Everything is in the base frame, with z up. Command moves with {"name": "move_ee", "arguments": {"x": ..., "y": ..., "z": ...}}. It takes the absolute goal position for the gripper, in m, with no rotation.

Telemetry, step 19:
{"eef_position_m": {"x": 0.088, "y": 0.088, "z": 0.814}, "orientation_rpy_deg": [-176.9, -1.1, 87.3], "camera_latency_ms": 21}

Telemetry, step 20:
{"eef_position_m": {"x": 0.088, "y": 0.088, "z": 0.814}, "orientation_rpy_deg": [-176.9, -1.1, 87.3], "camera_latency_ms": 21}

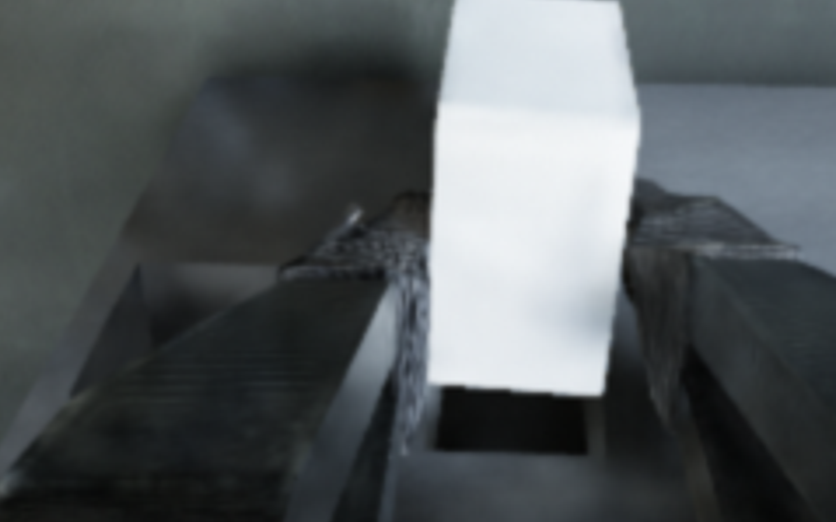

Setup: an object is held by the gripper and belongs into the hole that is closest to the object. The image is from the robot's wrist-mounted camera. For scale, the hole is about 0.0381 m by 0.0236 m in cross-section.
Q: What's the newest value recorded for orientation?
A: [-176.9, -1.1, 87.3]
